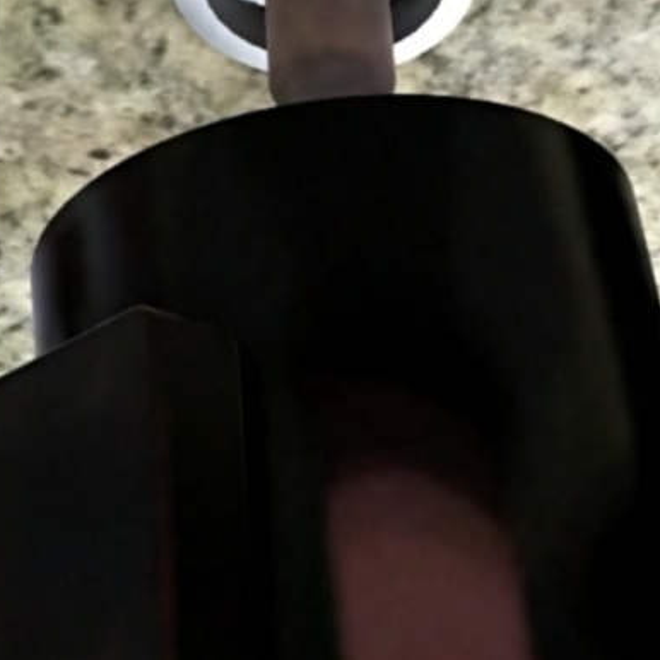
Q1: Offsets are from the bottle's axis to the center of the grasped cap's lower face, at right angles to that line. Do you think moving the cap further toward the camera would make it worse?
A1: Yes
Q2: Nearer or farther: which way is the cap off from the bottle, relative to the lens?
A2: Nearer
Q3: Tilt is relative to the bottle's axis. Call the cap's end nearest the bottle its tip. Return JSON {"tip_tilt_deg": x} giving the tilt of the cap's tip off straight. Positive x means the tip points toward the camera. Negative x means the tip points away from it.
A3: {"tip_tilt_deg": 4}
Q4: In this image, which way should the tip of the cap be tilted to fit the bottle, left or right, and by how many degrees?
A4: Right, 4 degrees
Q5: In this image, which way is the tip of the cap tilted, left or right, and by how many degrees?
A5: Left, 4 degrees
